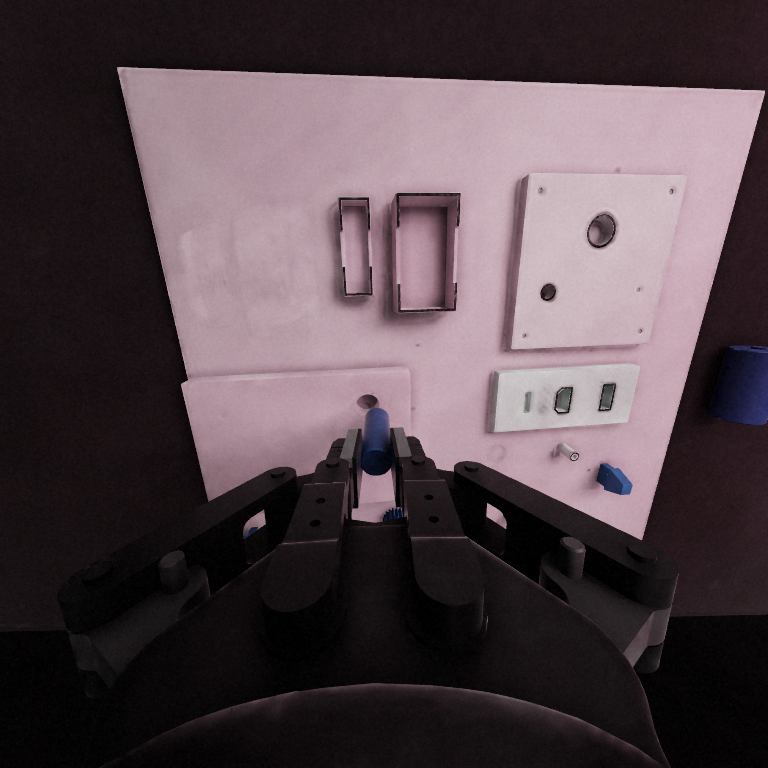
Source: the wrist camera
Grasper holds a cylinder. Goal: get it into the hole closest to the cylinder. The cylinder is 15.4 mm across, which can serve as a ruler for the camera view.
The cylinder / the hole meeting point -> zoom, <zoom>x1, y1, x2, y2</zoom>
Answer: <zoom>320, 360, 420, 460</zoom>
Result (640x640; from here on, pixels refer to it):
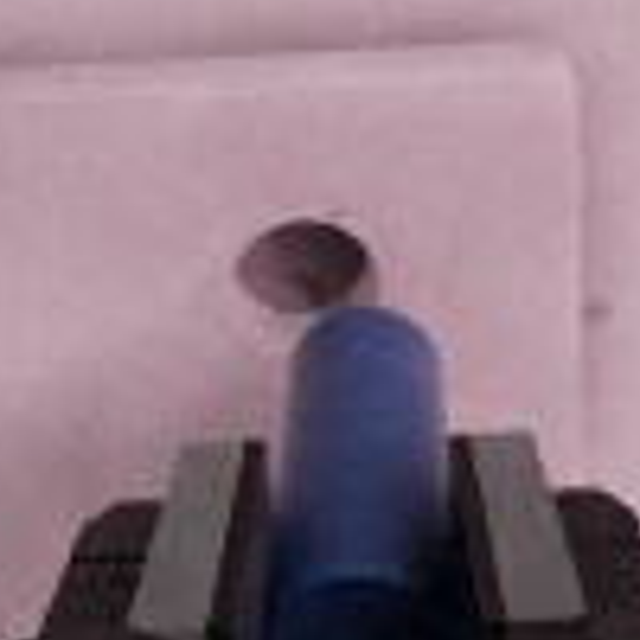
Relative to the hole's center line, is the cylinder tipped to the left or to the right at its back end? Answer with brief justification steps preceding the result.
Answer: Leading end at (365, 376)
30 mm back along its center line: (362, 530)
If it were straight, that would be at (394, 519)
The difference has a component of 34.2 px to the left
At about 12.09 px/mm, that's 34.2 / 12.09 = 2.8 mm
Its back end leans asin(2.8 / 30) = 5° that way, so its leading end points to the right
=> Left
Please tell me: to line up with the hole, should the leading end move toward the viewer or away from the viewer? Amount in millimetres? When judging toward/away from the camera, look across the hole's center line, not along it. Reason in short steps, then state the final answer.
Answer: Leading end at (365, 376), hole at (305, 291)
Gap along the axis ≈ 22.7 mm
Pushed straight in, it lands at (348, 294)
Its miss has a component of 9.6 px away from the viewer
Scale that way ≈ 8.58 px/mm
Offset = 9.6 / 8.58 = 1.1 mm
=> 1.1 mm toward
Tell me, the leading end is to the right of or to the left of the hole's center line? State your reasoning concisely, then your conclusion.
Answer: Leading end at (365, 376), hole at (305, 291)
Gap along the axis ≈ 22.7 mm
Pushed straight in, it lands at (348, 294)
Its miss has a component of 42.2 px to the right
Scale that way ≈ 9.19 px/mm
Offset = 42.2 / 9.19 = 4.6 mm
=> Right
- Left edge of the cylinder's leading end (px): (287, 387)
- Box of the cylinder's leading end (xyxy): [287, 303, 443, 446]
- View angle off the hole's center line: 21 degrees
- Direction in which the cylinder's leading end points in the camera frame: [-0.01, -0.31, 0.95]
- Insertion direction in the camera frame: [-0.10, -0.28, 0.95]
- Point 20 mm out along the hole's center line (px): (315, 363)
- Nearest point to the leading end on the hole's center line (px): (317, 374)
